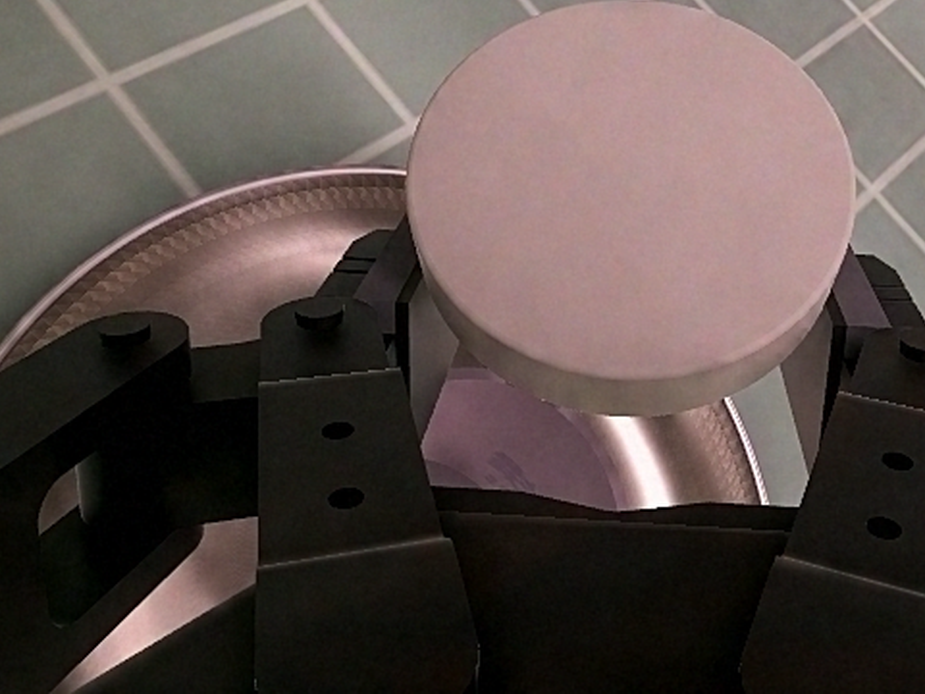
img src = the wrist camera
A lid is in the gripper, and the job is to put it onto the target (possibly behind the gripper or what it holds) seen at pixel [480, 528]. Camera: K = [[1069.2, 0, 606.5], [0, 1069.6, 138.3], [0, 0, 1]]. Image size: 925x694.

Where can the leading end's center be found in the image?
(628, 214)
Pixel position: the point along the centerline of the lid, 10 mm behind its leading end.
(630, 171)
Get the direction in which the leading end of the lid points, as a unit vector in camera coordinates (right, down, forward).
[-0.01, 0.57, 0.82]
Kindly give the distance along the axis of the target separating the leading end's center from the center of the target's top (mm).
37.1 mm
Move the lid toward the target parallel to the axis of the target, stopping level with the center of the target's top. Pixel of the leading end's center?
(527, 325)
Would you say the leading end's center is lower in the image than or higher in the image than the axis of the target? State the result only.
higher
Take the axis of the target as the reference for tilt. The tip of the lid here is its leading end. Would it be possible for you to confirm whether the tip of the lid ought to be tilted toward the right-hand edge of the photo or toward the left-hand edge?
It ought to be tilted toward the left-hand edge.
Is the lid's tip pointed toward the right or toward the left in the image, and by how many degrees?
Toward the right, 22.8°
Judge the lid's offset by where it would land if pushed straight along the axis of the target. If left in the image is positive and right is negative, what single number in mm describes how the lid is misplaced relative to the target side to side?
-5.4 mm
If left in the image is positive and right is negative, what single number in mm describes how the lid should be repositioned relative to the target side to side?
+5.4 mm
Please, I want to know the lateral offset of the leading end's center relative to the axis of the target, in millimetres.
30.9 mm
